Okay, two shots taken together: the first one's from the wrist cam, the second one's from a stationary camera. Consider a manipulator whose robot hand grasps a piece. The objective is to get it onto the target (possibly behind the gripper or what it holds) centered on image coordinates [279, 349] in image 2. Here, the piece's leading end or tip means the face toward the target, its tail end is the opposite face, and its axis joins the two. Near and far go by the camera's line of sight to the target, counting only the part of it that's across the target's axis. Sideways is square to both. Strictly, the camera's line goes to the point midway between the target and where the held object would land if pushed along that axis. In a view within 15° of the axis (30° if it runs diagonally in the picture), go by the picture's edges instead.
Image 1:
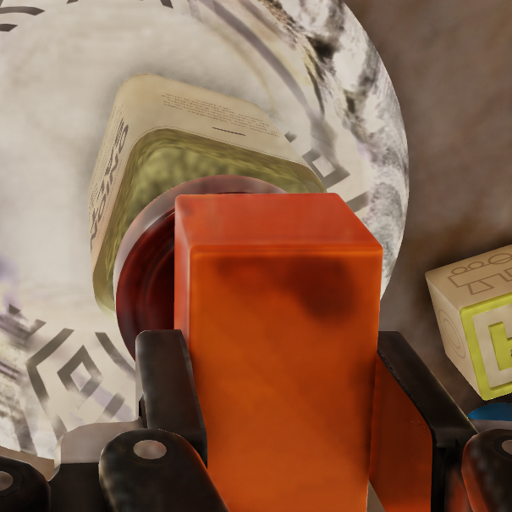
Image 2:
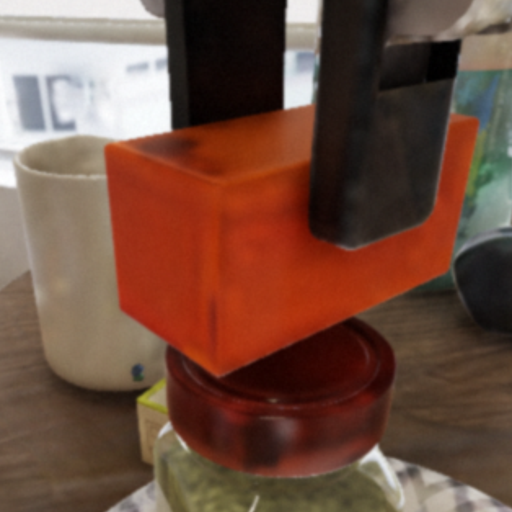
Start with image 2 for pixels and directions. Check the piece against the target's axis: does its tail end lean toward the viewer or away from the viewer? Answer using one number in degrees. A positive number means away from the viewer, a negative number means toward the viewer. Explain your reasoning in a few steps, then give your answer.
Leading end at (292, 291)
20 mm back along its center line: (299, 185)
If it were straight, that would be at (299, 185)
The difference has a component of 0.3 px toward the viewer
At about 1.75 px/mm, that's 0.3 / 1.75 = 0.2 mm
Its tail end leans asin(0.2 / 20) = 1° that way, so its leading end points away from the viewer
Answer: -1
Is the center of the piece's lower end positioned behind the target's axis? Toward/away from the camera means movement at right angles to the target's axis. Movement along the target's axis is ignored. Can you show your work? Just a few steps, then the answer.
Image 2: leading end at (292, 291), target at (279, 349)
Image 1: leading end at (251, 350), target at (230, 303)
Let g be the gap along the axis, d the offset away from image 2's camera, and s the offset to the right in image 2
s ≈ 1.8 mm
In image 2 it looks 11.0 mm out along the axis: 0.86 g + 0.51 d = 11.0
In image 1 it looks 9.1 mm out along the axis: 0.4 g + 0.84 d + 0.38 s = 9.1
Solving: g = 9.5 mm, d = 5.5 mm
Answer: yes
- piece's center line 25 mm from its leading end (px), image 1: (276, 416)
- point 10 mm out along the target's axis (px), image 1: (238, 324)
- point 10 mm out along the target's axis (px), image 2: (281, 301)
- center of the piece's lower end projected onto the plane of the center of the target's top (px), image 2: (289, 335)
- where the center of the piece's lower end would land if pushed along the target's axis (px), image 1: (244, 329)
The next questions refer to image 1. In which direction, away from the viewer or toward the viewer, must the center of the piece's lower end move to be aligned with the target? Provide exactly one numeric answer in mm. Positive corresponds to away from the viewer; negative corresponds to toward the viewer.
-5.9
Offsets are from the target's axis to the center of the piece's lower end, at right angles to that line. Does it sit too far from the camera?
Yes.
